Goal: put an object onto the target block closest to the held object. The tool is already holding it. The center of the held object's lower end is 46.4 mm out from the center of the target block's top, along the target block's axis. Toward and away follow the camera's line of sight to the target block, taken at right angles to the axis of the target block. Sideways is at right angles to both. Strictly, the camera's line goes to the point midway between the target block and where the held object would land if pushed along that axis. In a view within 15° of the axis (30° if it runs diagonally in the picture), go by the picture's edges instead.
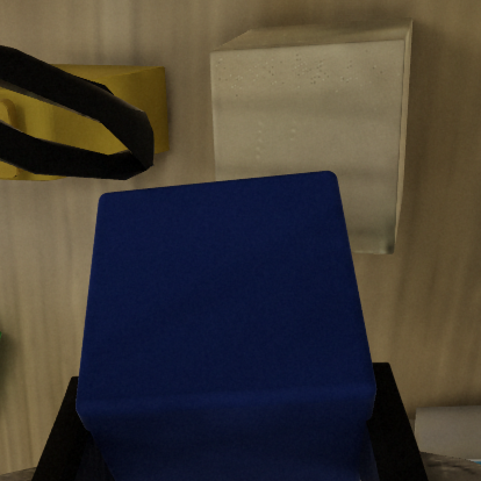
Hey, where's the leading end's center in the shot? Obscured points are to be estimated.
(223,251)
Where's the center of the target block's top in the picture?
(303,155)
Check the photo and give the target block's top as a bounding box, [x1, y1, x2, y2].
[207, 40, 406, 264]
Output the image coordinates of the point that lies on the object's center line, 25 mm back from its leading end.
(225,343)
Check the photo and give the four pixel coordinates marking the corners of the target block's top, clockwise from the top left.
(207,41), (406,40), (394,264), (217,251)
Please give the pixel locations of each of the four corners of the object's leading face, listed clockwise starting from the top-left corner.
(95,181), (336,166), (327,308), (137,318)
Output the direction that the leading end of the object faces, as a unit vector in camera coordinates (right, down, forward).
[0.00, -0.76, 0.65]
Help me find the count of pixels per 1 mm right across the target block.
3.5
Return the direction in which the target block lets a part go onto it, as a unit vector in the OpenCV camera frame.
[0.28, -0.37, 0.89]
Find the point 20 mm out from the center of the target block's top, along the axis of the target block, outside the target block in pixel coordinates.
(291,178)
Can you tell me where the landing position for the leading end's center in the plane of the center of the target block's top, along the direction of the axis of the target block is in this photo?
(263,185)
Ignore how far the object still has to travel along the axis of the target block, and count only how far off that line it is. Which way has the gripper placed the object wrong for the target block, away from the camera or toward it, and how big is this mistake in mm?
Away from the camera, 14.2 mm.
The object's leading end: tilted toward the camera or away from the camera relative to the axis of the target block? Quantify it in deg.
Toward, 19°
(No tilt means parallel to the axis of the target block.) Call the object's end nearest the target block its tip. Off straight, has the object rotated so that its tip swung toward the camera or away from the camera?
Toward the camera
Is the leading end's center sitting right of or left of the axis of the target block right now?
Left
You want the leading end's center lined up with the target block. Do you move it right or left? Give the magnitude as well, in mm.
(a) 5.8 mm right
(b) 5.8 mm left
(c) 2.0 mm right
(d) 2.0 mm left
a
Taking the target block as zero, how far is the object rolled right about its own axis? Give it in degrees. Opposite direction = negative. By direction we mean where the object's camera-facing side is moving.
1
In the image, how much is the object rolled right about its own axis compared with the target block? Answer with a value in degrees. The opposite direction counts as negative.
1
